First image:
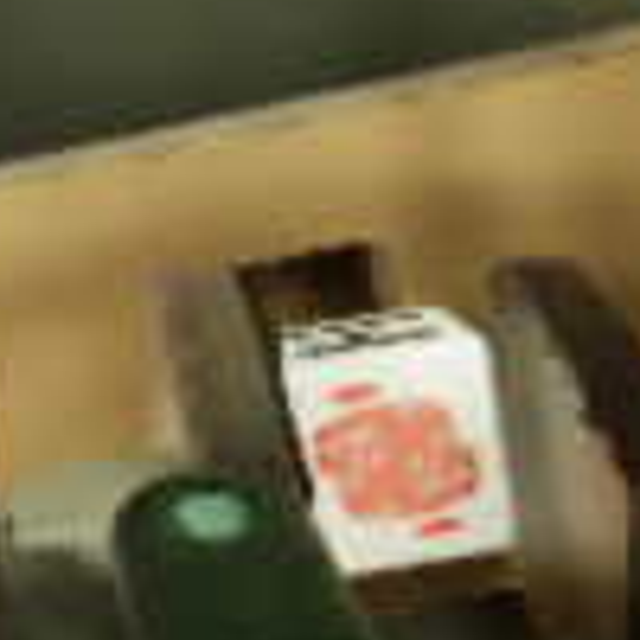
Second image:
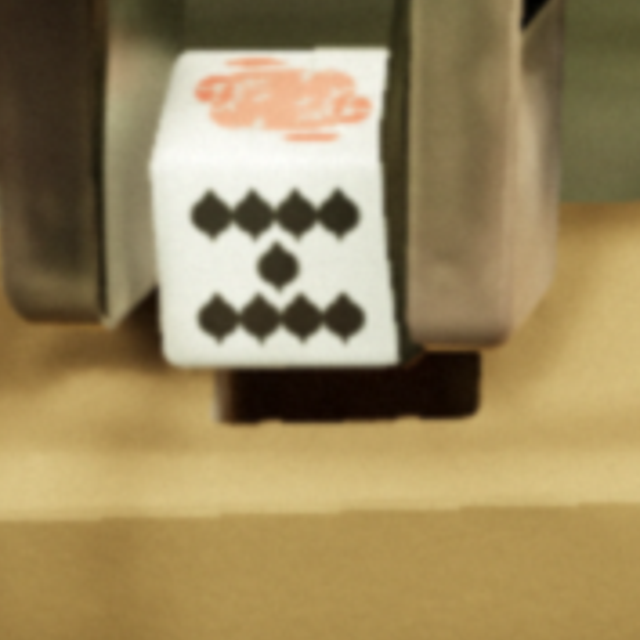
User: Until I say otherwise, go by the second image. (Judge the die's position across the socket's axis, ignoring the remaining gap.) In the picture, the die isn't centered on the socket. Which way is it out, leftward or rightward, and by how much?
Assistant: Leftward, 3 mm

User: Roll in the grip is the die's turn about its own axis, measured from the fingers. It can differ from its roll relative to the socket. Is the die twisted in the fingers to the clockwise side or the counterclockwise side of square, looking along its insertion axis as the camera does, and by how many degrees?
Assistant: the counterclockwise side, 8 degrees

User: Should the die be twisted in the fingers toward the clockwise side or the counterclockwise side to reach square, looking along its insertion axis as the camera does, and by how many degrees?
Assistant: the clockwise side, 8 degrees

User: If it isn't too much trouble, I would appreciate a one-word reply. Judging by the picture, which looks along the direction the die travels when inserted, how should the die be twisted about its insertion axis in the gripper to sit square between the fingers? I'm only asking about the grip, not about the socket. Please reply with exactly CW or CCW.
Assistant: CW

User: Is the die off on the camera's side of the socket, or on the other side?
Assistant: the other side

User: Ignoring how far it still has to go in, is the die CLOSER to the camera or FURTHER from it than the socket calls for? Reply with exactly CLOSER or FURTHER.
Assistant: FURTHER

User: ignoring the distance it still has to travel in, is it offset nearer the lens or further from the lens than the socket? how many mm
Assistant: further from the lens, 5 mm

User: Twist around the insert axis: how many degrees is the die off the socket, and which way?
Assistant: 3°, clockwise
